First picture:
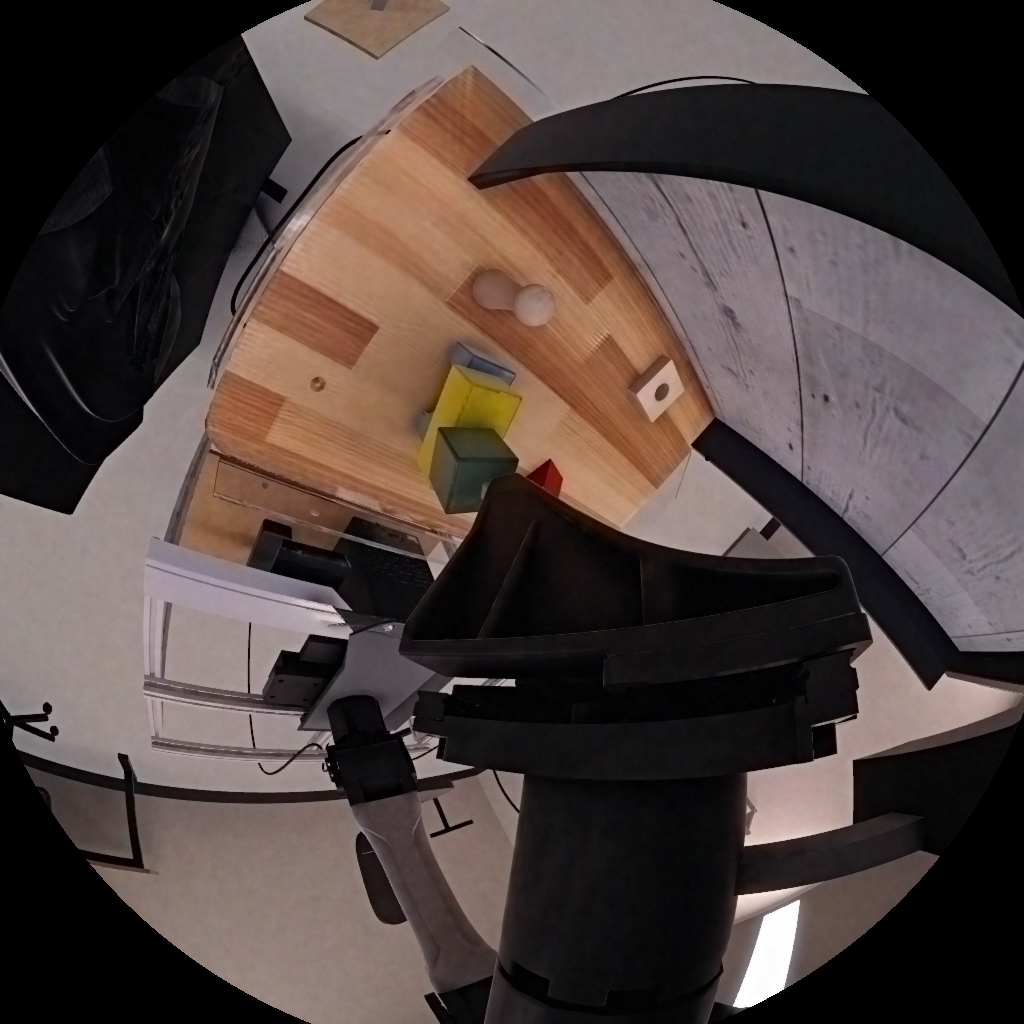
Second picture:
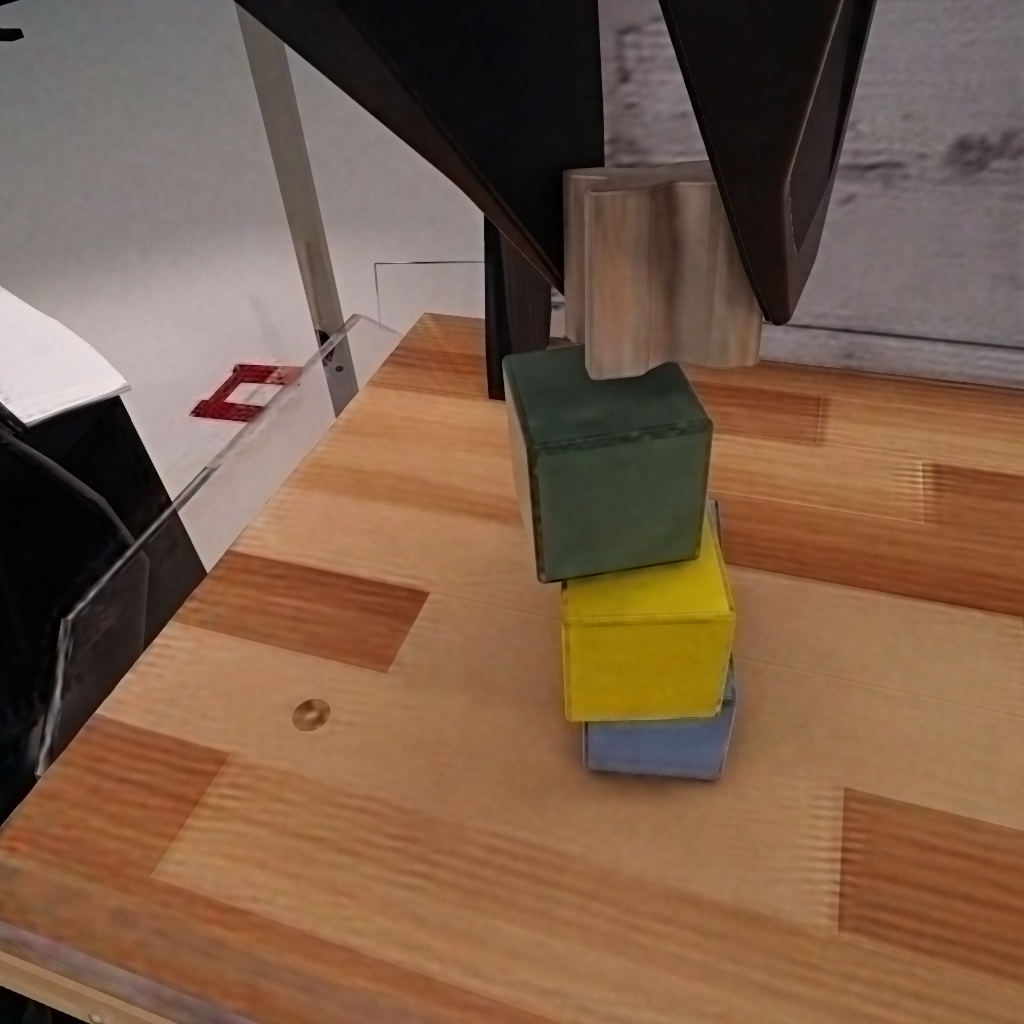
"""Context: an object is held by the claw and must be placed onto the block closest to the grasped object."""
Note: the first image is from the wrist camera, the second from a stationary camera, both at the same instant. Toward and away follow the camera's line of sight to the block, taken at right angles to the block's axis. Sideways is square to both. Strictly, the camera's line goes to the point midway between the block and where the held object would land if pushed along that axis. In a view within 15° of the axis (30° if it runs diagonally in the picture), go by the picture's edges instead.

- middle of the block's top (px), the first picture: (482, 487)
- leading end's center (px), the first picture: (503, 506)
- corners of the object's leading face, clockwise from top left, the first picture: (481, 481), (531, 479), (521, 527), (473, 533)
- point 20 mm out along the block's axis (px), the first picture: (501, 517)
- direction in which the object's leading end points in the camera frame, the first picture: [-0.51, -0.44, 0.74]
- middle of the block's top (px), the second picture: (601, 384)
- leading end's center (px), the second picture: (655, 348)
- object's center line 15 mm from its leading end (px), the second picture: (659, 248)
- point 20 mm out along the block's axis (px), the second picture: (602, 269)
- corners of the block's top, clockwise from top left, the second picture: (500, 352), (663, 330), (718, 422), (526, 450)
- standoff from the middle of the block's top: 8.1 mm
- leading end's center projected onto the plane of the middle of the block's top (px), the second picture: (653, 392)
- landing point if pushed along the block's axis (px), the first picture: (495, 494)

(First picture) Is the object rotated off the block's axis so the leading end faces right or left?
left

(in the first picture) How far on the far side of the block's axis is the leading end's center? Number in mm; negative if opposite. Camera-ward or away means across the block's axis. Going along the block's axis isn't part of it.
8.1

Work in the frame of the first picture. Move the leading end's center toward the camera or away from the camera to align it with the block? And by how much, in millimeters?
8.1 mm toward

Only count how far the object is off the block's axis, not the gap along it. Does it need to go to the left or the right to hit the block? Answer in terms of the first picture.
left

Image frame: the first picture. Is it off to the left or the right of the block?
right

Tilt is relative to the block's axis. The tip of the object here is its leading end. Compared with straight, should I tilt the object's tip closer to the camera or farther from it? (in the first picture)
Closer to the camera.

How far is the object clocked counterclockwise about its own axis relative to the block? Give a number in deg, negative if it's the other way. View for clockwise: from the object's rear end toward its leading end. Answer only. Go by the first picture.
-1

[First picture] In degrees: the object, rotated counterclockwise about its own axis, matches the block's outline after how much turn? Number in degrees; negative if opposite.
1
